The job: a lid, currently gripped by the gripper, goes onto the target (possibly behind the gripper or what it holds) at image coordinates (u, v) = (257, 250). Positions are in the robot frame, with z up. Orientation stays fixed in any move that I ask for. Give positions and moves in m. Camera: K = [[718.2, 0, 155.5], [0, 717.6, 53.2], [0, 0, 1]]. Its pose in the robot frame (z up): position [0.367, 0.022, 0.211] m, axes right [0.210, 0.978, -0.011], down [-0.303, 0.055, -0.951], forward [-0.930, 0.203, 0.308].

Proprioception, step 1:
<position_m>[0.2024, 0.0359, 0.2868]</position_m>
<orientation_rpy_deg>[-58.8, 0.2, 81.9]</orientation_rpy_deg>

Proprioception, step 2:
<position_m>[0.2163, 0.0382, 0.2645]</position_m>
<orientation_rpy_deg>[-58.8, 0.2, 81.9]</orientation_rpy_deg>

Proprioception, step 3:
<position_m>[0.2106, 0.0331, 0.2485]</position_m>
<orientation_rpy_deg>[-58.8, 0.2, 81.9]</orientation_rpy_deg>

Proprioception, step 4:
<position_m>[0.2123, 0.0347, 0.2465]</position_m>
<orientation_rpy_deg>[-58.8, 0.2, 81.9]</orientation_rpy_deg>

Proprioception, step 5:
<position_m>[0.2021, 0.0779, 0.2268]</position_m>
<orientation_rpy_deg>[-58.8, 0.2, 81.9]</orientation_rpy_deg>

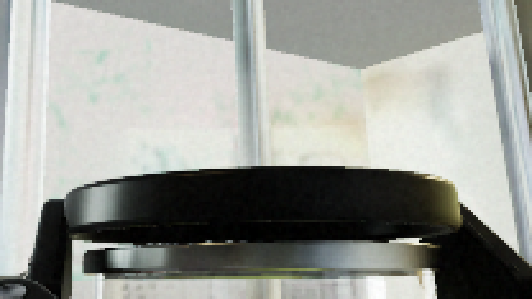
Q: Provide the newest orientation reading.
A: [-58.8, 0.2, 81.9]
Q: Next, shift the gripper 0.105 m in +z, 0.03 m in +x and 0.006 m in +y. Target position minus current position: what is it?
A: [0.0300, 0.0060, 0.1050]
